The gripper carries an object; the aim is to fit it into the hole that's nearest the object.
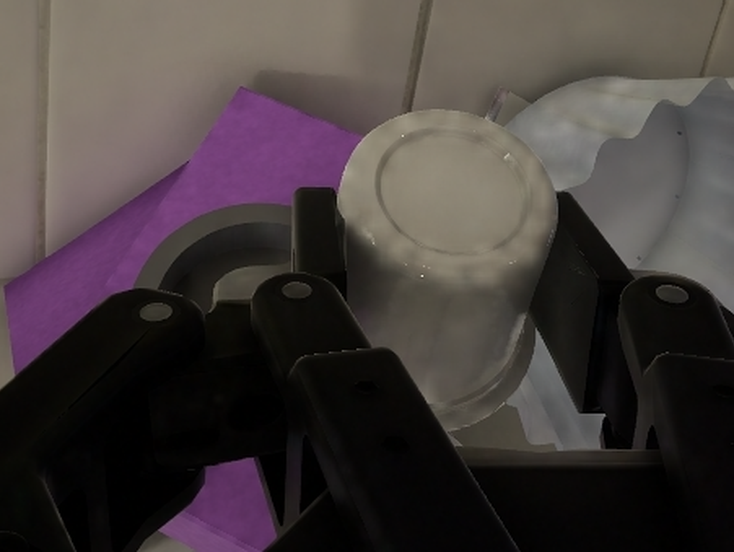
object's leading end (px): (410, 314)
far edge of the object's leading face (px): (427, 212)
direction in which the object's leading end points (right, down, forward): [-0.05, 0.59, 0.81]
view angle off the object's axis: 28°
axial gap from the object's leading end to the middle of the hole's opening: 24 mm
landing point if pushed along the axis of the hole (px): (392, 364)
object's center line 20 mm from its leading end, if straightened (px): (428, 264)
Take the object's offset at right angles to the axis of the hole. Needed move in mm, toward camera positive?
-4 mm
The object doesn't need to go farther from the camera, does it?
Yes, it does.
